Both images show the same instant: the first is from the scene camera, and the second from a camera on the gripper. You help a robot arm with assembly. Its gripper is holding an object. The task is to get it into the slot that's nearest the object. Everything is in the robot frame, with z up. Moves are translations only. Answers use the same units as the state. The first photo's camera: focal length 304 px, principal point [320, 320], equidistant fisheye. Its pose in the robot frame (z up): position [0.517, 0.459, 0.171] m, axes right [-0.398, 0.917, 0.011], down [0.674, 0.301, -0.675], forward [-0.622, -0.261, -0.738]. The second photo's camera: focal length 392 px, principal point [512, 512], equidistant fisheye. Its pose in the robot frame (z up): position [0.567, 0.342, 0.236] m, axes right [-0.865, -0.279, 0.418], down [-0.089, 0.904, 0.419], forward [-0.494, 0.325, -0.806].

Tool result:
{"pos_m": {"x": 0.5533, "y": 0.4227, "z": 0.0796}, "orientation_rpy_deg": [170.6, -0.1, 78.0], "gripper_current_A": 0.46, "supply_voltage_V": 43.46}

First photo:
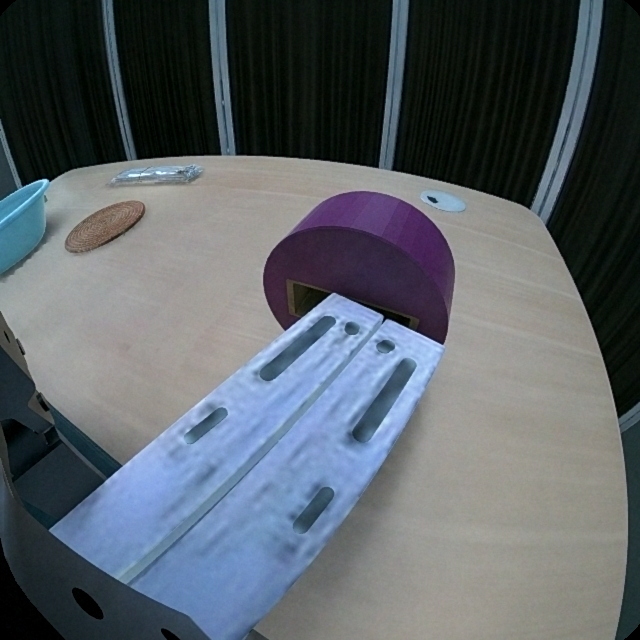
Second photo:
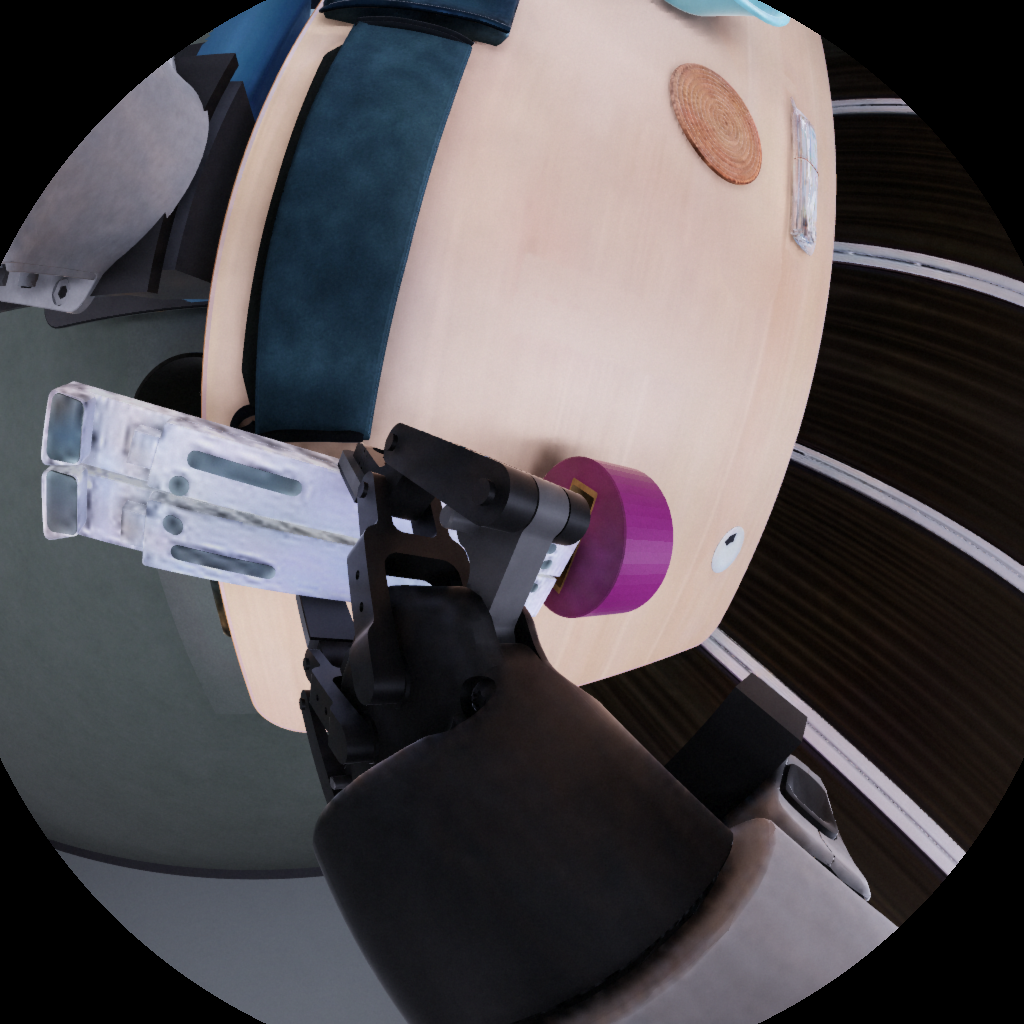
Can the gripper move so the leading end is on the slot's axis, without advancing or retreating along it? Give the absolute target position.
{"x": 0.5533, "y": 0.4008, "z": 0.0709}
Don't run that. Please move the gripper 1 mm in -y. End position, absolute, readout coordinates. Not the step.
{"x": 0.5533, "y": 0.4217, "z": 0.0796}
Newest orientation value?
[170.6, -0.1, 78.0]
